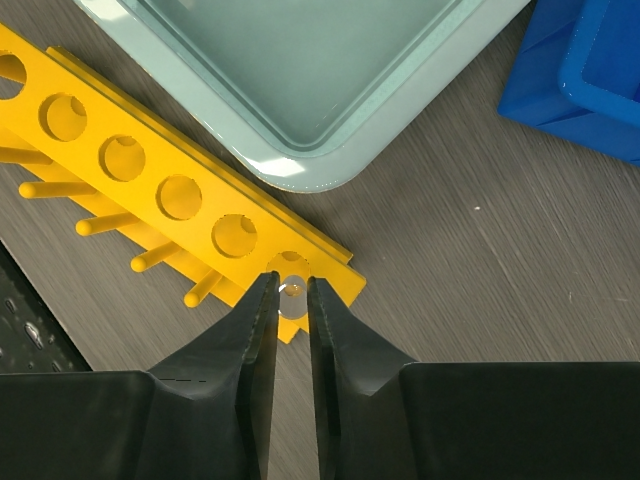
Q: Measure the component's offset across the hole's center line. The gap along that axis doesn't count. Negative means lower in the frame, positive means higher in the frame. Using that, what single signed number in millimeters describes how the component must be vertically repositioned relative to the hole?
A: +5.6 mm
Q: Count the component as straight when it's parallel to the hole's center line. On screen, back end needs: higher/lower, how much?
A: Lower, 10°
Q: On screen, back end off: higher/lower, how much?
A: Higher, 10°
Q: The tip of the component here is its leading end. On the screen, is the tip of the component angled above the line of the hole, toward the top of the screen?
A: No
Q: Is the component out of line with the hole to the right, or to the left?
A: right
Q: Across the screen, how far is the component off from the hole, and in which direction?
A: 2.7 mm to the right
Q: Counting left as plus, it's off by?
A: -2.7 mm
